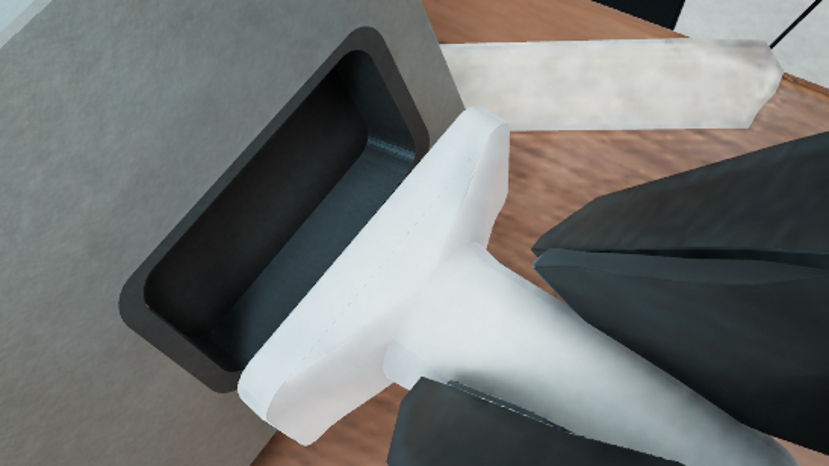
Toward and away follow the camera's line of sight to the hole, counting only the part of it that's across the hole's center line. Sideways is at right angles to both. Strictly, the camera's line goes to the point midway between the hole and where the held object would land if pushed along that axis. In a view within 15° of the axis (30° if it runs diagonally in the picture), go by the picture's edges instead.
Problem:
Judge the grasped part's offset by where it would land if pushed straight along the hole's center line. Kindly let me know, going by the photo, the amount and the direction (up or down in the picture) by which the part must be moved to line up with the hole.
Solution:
Up, 1.7 mm

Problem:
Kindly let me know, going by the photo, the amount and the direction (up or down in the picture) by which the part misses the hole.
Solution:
Down, 1.7 mm

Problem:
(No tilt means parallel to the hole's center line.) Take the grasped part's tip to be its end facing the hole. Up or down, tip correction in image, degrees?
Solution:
Down 6°

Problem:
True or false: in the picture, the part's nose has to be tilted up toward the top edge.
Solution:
False

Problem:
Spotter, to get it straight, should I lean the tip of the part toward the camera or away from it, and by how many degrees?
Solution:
Away from the camera, 16°

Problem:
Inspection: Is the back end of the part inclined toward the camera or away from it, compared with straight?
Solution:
The back end is inclined 16° away from the camera.

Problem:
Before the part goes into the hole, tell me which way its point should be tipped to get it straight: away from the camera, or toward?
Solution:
Away

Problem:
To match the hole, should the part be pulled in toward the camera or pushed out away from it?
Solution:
Pushed out

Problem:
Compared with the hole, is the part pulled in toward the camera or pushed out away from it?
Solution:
Pulled in

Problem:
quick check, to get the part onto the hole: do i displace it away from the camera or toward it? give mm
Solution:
away from the camera, 1.0 mm
